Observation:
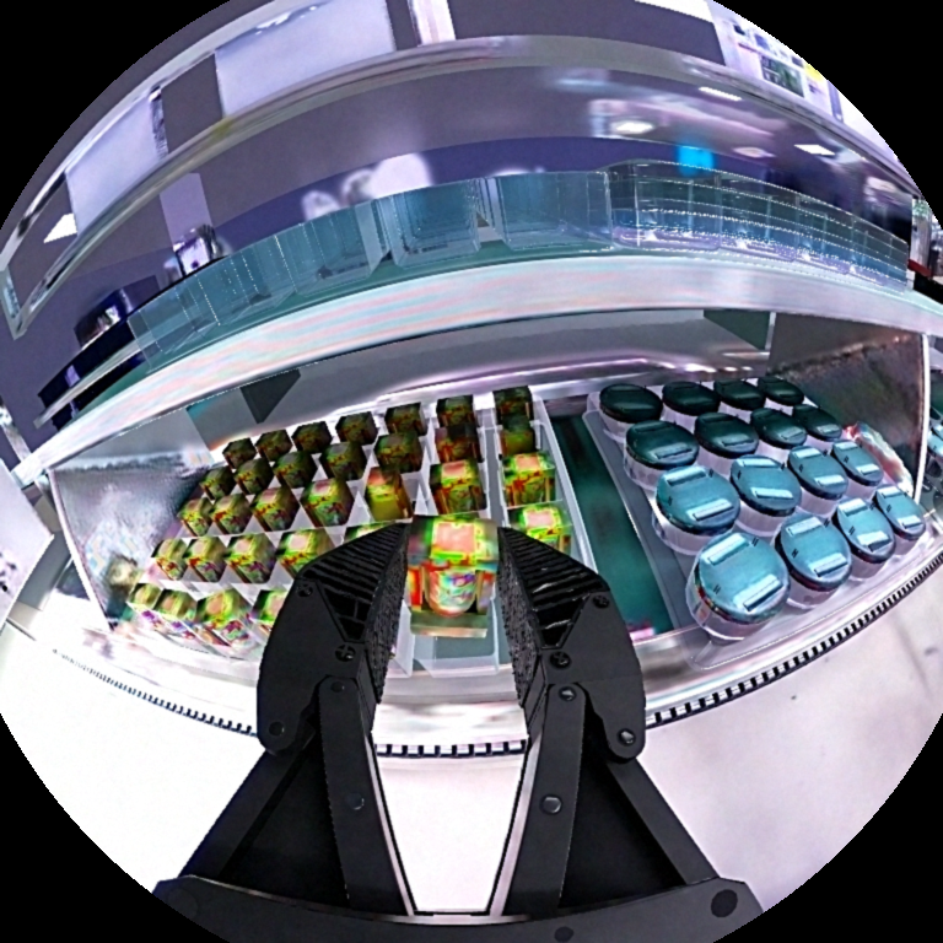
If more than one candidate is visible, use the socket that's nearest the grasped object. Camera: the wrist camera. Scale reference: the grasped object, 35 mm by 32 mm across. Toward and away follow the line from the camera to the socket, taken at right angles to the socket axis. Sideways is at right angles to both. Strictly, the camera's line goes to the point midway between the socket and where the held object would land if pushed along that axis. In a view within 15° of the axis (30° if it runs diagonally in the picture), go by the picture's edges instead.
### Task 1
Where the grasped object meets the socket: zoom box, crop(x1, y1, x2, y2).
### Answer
crop(360, 480, 550, 670)
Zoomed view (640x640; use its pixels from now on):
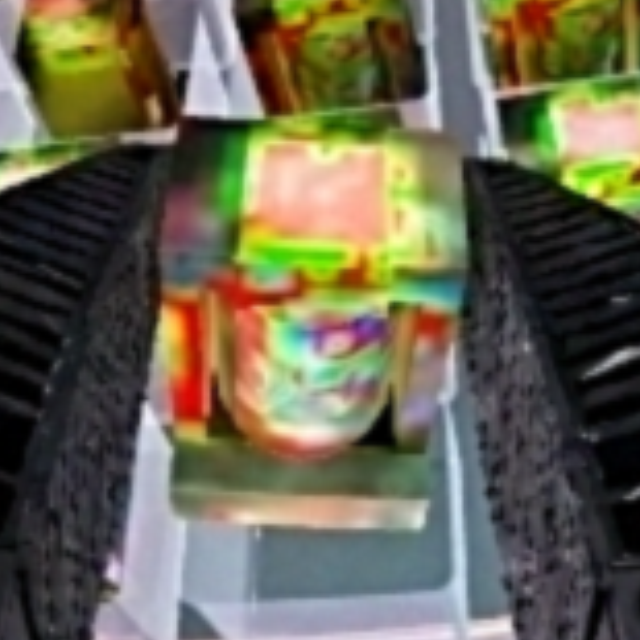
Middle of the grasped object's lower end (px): (299, 429)
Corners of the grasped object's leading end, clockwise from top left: (215, 333), (390, 343), (393, 531), (197, 521)
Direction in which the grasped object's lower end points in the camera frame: [-0.08, 0.78, 0.62]
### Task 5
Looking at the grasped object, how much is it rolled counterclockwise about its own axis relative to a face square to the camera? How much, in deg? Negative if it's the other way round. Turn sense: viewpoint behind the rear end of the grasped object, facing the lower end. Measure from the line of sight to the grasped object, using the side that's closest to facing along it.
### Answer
1
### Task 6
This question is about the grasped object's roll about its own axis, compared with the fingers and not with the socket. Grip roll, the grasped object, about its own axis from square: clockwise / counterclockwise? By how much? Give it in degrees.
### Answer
1° clockwise
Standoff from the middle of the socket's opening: 13.3 mm
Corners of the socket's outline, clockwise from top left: (194, 373), (445, 352), (457, 590), (172, 604)
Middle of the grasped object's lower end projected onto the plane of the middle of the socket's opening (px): (318, 472)
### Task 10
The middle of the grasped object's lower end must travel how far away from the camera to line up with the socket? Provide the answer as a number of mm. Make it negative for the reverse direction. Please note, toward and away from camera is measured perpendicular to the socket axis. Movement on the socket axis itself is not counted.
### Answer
-0.3
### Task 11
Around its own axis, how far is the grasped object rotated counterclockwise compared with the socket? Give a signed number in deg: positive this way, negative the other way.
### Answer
0
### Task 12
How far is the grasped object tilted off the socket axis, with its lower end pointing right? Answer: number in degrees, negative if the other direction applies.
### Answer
-13
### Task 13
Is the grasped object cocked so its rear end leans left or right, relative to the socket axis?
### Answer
Right
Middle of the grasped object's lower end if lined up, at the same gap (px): (295, 433)
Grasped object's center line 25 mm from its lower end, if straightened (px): (257, 331)
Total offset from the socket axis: 0.8 mm
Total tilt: 14°
